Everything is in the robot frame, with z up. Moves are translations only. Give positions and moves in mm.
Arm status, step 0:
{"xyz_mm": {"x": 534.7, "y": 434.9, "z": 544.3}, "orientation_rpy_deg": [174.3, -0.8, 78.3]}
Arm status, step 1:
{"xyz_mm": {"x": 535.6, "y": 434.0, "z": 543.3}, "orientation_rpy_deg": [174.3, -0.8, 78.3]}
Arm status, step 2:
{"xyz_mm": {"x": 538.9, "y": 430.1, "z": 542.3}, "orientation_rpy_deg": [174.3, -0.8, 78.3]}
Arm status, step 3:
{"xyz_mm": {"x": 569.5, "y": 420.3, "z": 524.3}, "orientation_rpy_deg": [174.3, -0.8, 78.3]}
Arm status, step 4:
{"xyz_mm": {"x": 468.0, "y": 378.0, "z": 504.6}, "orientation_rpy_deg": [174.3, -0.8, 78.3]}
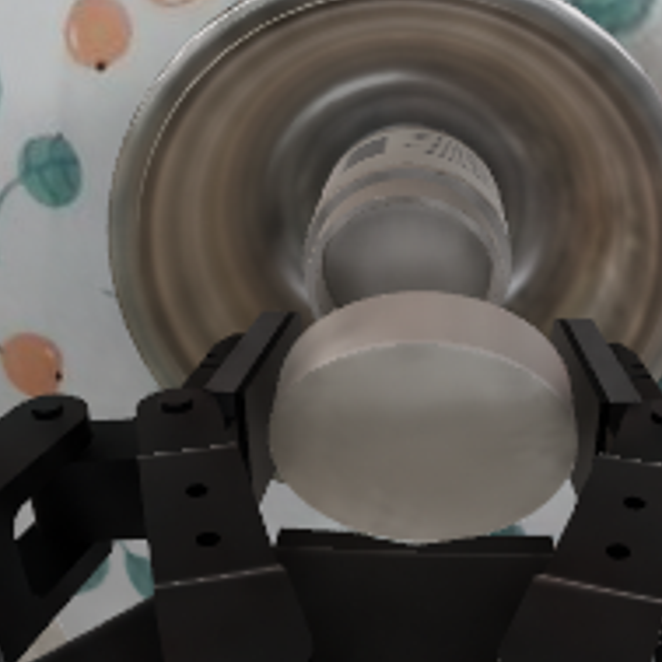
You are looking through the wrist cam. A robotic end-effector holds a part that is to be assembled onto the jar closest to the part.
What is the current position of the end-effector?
{"x": 468.0, "y": 378.0, "z": 504.6}
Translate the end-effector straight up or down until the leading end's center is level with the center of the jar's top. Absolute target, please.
{"x": 468.0, "y": 378.0, "z": 465.5}
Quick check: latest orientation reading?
[174.3, -0.8, 78.3]
